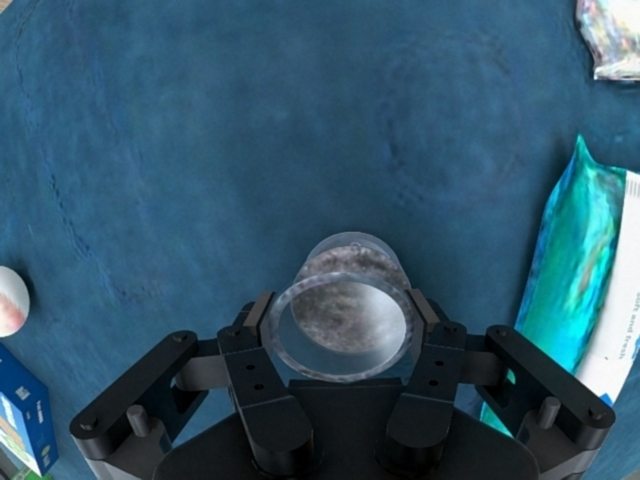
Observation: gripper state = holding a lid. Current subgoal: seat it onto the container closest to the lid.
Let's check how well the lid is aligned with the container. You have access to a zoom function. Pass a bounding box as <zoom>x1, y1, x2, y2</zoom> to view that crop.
<zoom>280, 210, 500, 430</zoom>
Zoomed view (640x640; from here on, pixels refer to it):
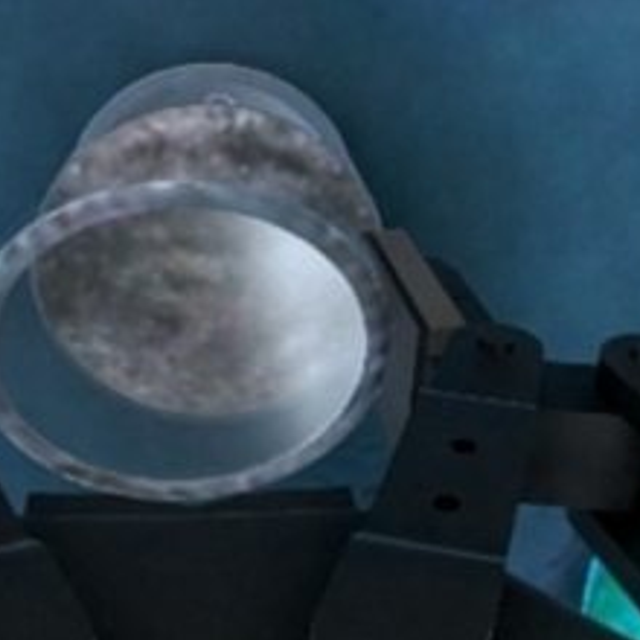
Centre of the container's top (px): [207, 272]
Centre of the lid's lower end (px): [178, 336]
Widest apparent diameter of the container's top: 356 px
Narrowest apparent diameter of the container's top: 318 px
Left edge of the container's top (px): [29, 258]
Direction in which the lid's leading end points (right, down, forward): [0.04, -0.44, 0.90]
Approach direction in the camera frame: [0.11, -0.27, 0.96]
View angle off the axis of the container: 27°
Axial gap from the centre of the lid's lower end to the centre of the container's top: 19 mm
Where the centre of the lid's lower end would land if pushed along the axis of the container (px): [184, 277]
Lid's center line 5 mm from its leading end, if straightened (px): [176, 354]

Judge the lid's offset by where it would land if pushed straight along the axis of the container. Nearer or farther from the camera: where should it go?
nearer

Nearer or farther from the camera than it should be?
farther

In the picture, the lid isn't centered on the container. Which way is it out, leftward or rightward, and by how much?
Leftward, 4 mm

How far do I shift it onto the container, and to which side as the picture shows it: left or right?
4 mm to the right

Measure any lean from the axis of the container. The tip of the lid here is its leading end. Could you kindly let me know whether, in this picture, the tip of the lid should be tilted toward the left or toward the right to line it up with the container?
The tip should be tilted toward the right.

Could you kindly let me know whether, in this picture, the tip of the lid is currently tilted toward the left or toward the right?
The tip is tilted toward the left.

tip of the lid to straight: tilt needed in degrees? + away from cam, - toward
+10°
